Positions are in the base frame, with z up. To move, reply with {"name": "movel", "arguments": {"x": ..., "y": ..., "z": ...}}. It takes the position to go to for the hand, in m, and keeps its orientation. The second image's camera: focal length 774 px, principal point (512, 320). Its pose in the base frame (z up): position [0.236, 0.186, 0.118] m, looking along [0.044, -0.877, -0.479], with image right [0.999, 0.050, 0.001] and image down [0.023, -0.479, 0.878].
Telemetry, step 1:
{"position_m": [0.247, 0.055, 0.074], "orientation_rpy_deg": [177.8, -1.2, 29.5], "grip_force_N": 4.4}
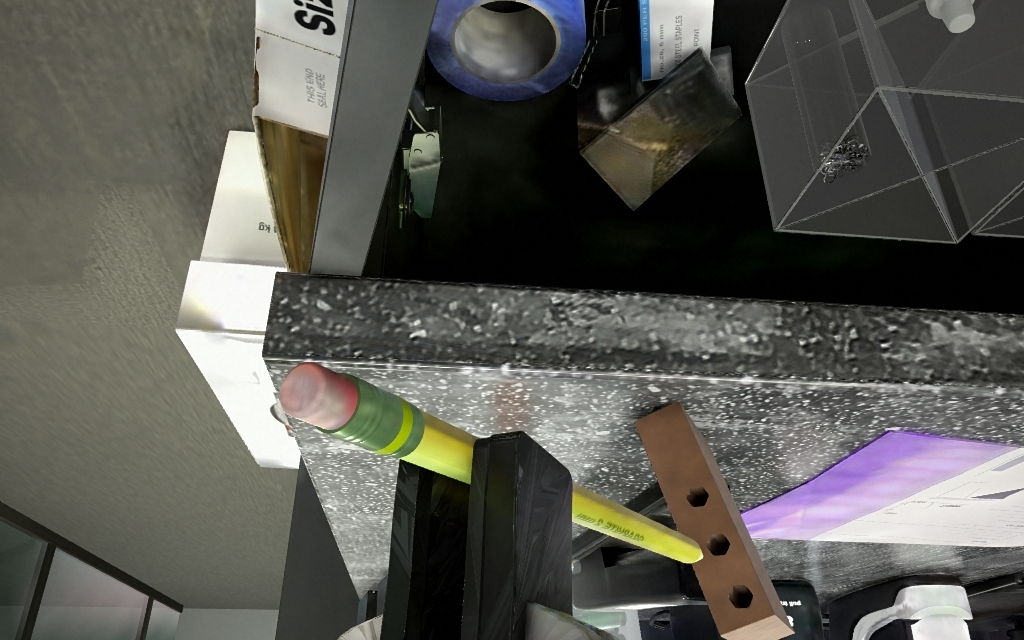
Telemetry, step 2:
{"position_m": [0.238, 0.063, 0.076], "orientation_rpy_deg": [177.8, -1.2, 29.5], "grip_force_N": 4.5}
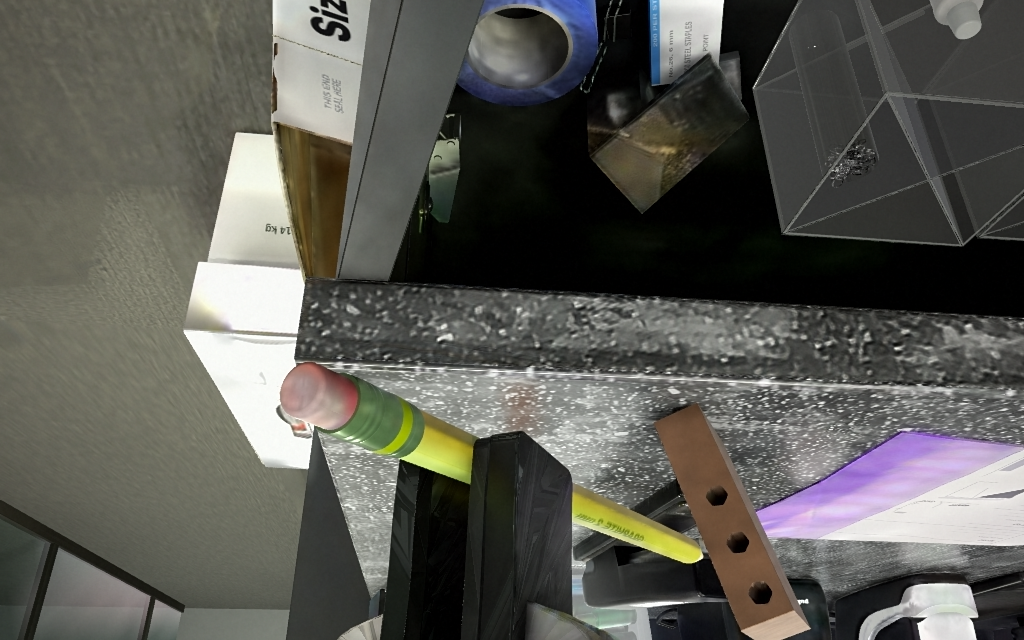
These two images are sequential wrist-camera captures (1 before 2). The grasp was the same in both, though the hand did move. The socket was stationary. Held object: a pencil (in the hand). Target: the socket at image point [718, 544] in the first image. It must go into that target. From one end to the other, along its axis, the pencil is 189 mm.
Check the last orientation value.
[177.8, -1.2, 29.5]
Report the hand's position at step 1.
[0.247, 0.055, 0.074]
